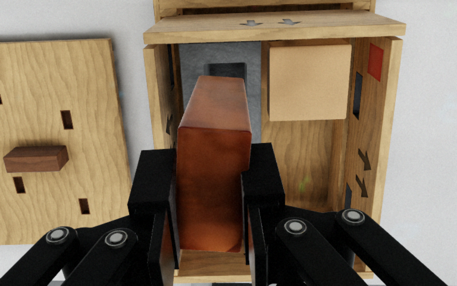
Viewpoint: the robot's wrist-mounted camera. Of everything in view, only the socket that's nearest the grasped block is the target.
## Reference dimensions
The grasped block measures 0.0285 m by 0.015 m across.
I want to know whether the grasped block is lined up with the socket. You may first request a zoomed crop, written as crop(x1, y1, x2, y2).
crop(140, 30, 390, 280)
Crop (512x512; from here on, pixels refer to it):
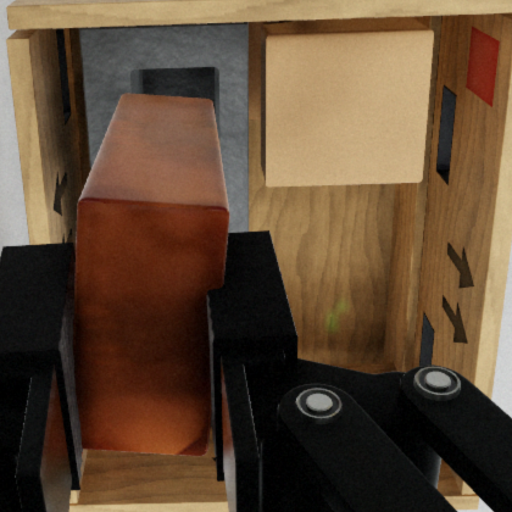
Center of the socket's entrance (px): (177, 146)
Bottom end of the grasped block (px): (162, 179)
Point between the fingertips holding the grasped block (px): (140, 299)
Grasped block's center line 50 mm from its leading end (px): (149, 301)
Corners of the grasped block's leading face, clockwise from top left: (121, 91), (213, 98), (200, 261), (113, 255)
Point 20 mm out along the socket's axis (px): (175, 183)
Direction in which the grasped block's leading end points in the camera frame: [0.01, -0.33, 0.94]
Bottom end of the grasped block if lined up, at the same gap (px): (176, 178)
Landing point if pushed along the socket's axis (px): (164, 147)
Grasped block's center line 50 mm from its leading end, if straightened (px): (149, 326)
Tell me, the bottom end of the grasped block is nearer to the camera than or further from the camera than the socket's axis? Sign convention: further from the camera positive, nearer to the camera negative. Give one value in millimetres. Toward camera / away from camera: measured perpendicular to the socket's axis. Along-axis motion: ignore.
0.4
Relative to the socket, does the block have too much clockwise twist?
Yes.
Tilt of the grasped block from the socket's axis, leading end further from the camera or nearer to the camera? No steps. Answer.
Further
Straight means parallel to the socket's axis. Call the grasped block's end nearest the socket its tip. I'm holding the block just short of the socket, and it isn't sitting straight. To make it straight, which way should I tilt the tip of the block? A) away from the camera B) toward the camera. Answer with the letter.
B
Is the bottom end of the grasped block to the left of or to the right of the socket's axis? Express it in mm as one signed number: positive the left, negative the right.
2.3
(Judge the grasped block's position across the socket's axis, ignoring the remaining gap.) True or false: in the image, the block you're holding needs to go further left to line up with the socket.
False
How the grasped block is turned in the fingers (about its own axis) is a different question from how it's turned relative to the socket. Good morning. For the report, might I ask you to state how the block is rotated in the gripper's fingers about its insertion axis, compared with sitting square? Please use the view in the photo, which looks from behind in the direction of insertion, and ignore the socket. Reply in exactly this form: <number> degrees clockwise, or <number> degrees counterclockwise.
7 degrees clockwise
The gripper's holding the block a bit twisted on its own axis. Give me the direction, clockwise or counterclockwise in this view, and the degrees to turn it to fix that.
Counterclockwise, 7°
